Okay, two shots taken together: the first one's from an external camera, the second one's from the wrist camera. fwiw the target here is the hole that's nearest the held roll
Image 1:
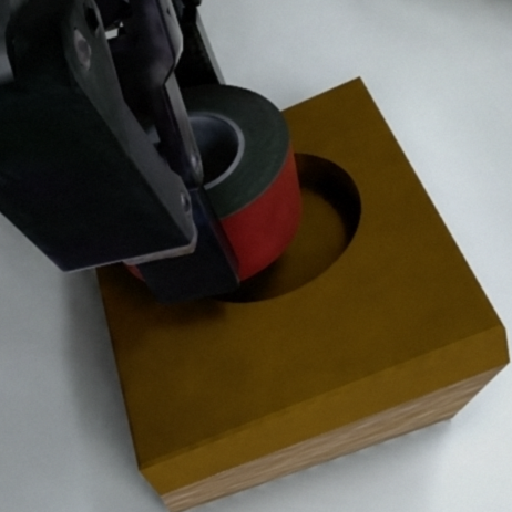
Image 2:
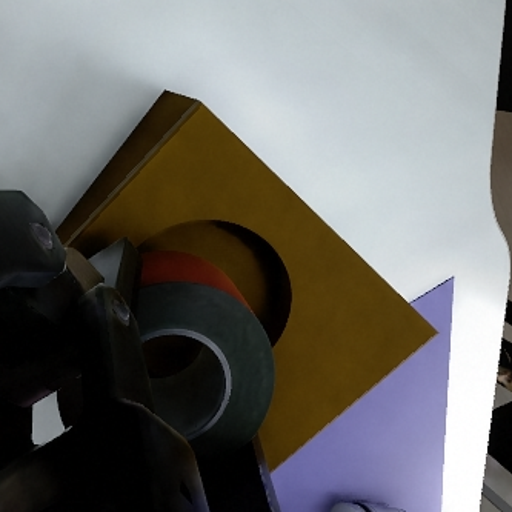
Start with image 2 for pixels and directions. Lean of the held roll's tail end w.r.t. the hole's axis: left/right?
Right
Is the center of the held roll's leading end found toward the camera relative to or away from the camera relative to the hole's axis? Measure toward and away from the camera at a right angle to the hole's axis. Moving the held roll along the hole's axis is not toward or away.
Away
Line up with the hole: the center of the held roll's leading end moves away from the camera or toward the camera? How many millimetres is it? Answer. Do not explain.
5.9 mm toward
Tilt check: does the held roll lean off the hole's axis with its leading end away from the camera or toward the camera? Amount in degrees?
4° away
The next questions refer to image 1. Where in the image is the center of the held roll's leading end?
(206, 218)
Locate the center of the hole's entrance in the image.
(262, 224)
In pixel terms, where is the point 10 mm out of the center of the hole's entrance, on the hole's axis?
(252, 199)
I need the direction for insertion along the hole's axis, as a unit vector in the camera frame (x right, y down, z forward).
[0.34, 0.54, 0.77]
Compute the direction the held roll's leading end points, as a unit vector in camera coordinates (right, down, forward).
[0.21, 0.56, 0.80]
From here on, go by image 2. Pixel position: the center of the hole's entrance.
(202, 305)
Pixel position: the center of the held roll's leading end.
(159, 336)
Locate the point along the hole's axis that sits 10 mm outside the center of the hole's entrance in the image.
(205, 322)
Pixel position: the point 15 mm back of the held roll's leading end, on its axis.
(165, 363)
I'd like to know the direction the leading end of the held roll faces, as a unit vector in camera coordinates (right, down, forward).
[-0.12, -0.19, 0.98]
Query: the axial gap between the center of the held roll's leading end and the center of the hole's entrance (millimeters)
5.6
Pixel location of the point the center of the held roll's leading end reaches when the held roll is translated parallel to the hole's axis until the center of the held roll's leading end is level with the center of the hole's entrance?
(159, 326)
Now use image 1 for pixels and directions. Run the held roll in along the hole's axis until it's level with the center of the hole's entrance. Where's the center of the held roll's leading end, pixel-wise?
(213, 232)
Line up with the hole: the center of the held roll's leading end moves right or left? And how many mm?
13.3 mm right
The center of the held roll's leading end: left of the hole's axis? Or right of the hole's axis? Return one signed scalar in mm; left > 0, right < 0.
+13.3
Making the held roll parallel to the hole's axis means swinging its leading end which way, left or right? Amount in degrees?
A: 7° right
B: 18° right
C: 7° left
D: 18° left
A
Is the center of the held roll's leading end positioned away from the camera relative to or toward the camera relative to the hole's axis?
Away
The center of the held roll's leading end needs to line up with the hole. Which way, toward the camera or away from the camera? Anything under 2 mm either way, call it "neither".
Toward
